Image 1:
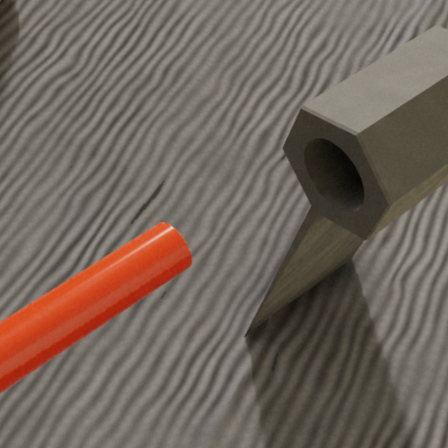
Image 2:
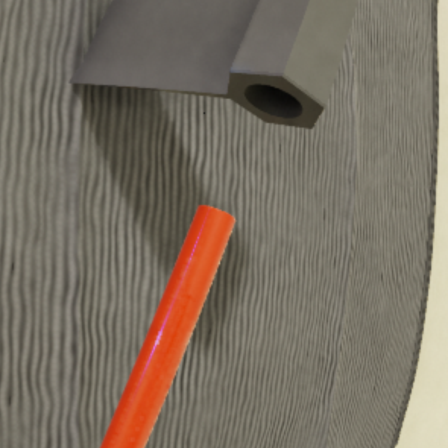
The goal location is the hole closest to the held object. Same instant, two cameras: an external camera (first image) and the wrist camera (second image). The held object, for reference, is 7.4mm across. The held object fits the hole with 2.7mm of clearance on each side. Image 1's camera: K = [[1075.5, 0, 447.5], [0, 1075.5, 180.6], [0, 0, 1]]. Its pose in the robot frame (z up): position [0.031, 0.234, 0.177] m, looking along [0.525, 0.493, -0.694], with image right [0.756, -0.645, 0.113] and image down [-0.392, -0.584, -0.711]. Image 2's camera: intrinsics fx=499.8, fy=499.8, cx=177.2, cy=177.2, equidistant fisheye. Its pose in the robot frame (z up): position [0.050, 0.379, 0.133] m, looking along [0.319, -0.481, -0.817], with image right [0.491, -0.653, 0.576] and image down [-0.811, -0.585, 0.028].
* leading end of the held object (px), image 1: (174, 244)
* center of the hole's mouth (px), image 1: (333, 175)
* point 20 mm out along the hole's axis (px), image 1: (233, 242)
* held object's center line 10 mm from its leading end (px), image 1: (115, 283)
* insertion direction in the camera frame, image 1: [0.65, -0.48, 0.60]
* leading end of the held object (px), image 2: (217, 213)
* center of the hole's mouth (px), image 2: (273, 101)
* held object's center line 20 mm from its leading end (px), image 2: (176, 315)
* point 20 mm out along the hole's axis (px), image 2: (239, 189)
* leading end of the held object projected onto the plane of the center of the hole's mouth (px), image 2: (265, 90)
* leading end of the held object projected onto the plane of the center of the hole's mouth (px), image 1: (314, 154)
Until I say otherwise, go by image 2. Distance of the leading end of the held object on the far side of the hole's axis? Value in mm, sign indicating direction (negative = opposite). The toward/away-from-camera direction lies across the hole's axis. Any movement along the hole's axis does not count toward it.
-3.8
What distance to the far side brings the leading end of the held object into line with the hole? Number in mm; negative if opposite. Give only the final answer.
3.8
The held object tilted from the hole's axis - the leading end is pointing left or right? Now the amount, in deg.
left, 1°
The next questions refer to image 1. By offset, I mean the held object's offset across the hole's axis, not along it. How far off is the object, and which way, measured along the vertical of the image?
4.2 mm toward the top
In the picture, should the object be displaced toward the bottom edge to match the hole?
Yes
